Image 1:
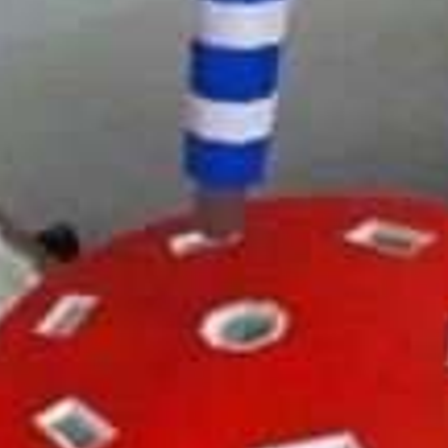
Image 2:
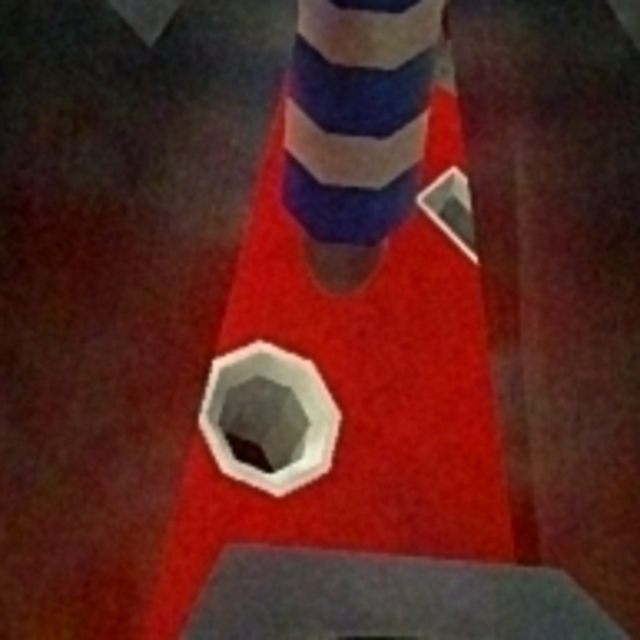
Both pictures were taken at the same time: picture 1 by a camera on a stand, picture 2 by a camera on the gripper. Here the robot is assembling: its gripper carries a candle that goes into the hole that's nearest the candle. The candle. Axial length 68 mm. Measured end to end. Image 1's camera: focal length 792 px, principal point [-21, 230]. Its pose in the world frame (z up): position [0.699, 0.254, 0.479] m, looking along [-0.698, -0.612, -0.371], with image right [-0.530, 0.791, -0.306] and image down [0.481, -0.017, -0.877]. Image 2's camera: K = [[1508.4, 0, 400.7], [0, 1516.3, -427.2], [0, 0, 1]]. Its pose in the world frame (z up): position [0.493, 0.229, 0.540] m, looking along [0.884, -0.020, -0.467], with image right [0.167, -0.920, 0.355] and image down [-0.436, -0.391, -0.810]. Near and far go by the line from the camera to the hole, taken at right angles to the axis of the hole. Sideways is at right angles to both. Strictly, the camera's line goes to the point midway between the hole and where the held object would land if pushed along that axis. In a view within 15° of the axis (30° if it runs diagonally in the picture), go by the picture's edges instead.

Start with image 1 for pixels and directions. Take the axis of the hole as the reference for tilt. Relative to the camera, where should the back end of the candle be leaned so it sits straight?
Away from the camera

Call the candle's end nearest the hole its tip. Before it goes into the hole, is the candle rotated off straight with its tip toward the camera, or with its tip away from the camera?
It's rotated with its tip away from the camera.

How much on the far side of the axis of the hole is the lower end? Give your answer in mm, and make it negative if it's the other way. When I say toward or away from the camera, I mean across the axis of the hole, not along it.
-2.6
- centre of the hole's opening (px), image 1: [242, 324]
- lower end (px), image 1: [217, 233]
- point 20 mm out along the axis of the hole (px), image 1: [220, 224]
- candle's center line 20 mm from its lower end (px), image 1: [228, 119]
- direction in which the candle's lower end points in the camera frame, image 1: [0.06, 0.86, 0.50]
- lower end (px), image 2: [340, 270]
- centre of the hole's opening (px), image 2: [269, 415]
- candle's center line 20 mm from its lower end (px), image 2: [356, 120]
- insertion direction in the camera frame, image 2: [-0.35, 0.81, 0.47]
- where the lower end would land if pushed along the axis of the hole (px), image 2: [274, 389]
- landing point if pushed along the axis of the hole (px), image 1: [239, 333]
